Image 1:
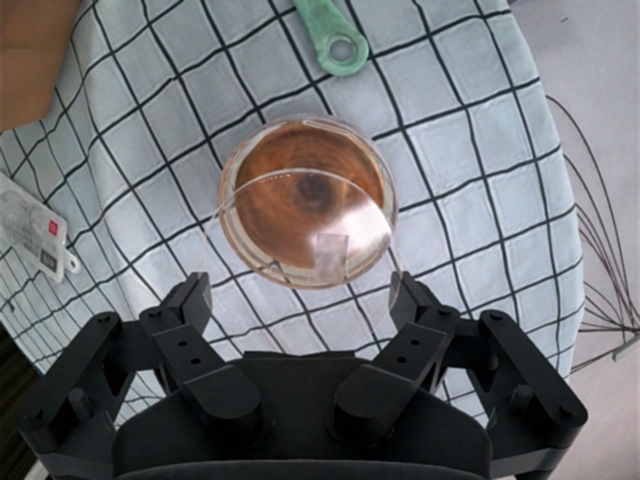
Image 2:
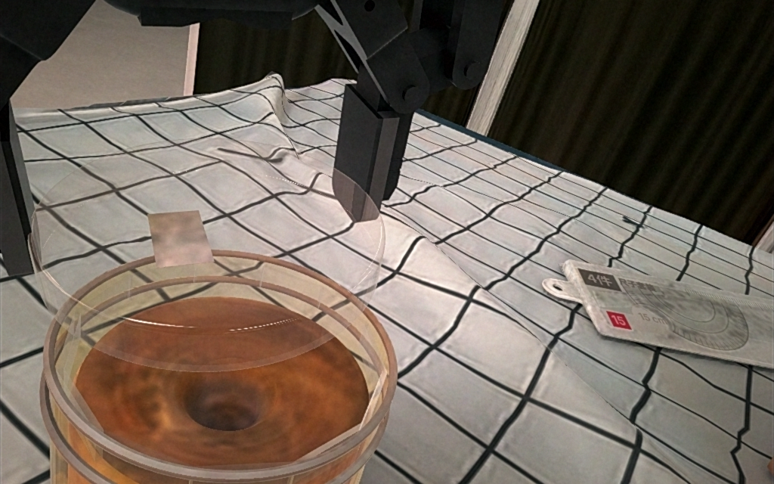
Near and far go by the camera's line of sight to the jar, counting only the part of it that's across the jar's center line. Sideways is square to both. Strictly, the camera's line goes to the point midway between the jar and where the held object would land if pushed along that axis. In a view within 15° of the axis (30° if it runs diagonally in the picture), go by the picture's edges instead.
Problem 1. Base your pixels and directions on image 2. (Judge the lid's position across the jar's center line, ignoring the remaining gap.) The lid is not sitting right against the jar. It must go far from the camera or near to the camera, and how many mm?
Near to the camera, by 20.5 mm.
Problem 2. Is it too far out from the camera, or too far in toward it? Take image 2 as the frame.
Too far out from the camera, 20.5 mm.
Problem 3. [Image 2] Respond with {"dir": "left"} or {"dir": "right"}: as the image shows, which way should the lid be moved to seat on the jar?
{"dir": "right"}
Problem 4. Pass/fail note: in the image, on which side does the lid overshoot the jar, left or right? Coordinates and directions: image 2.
Left
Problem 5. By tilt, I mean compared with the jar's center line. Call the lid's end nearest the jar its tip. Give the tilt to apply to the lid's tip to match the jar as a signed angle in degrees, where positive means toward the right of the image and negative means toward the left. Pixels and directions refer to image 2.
-6°
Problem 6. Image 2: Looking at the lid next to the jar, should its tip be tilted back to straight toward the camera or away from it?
Its tip should be tilted back toward the camera.
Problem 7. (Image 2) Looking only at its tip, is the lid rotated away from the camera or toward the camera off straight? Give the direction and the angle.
Away from the camera, 7°
